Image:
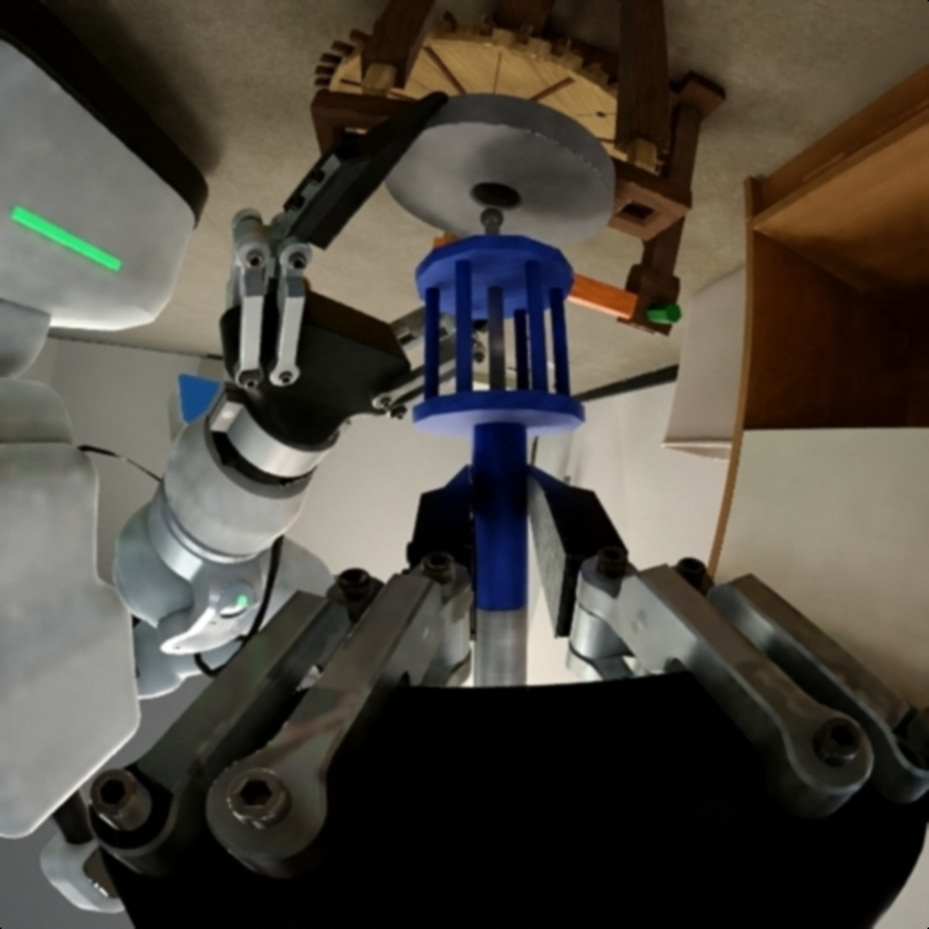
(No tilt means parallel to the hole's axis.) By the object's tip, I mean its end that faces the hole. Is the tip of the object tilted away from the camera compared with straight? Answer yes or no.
yes
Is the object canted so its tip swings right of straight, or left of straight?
Left
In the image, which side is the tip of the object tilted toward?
Left
